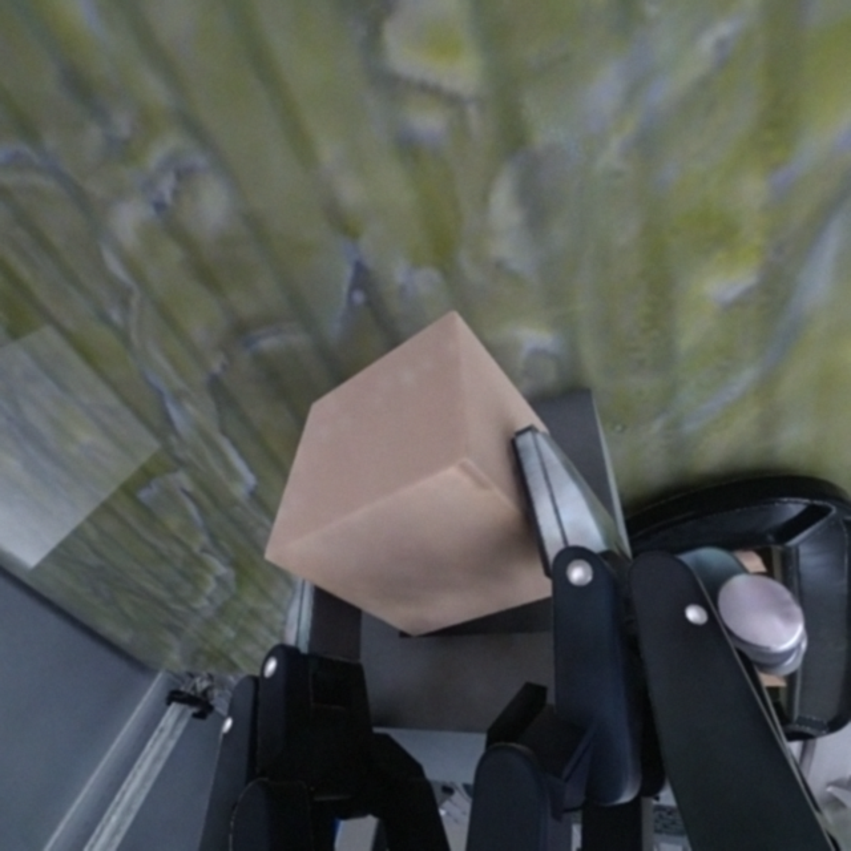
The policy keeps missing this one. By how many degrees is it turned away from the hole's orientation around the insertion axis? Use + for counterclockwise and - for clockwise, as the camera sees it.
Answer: 6°
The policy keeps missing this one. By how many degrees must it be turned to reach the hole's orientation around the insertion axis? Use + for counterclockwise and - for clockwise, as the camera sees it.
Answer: -6°
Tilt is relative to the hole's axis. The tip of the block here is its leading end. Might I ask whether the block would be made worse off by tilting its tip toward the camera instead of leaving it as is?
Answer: No
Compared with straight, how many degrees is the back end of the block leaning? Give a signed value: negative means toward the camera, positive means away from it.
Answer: -4°
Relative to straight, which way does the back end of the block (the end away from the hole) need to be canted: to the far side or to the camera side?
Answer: Far side
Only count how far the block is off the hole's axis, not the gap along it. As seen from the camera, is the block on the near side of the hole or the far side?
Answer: near
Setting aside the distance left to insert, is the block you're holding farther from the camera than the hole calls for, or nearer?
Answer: Nearer
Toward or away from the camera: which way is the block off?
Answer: Toward the camera
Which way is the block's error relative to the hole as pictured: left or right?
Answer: Right
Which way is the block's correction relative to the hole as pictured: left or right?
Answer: Left
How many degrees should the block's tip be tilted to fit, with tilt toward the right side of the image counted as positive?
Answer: -14°
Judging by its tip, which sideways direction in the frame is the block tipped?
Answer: Right
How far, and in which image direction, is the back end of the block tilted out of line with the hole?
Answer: 14° to the left
